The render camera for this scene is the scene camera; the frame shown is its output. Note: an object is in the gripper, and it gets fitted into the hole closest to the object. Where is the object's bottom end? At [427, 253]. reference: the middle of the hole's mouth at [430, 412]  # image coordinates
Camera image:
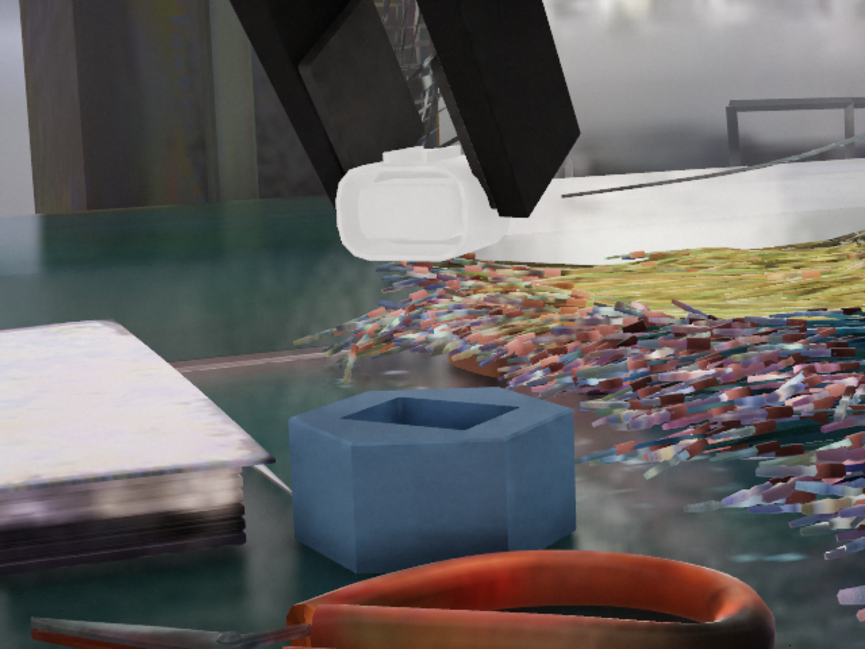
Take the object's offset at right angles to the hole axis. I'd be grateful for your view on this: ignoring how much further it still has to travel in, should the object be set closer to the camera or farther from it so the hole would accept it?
closer

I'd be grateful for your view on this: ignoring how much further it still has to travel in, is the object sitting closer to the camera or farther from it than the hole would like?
farther

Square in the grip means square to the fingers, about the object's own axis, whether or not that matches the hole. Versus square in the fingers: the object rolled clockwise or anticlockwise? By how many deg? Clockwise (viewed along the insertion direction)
anticlockwise, 8.3 degrees

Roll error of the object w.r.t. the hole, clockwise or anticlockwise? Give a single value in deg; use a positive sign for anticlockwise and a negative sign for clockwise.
6.9

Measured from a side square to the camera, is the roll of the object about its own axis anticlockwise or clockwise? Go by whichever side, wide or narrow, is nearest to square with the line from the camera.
clockwise
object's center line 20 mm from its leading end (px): [422, 156]
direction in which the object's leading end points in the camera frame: [0.05, 0.98, 0.17]

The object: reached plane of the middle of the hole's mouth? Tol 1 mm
no
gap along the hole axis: 33.0 mm
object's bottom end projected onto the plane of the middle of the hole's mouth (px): [433, 410]
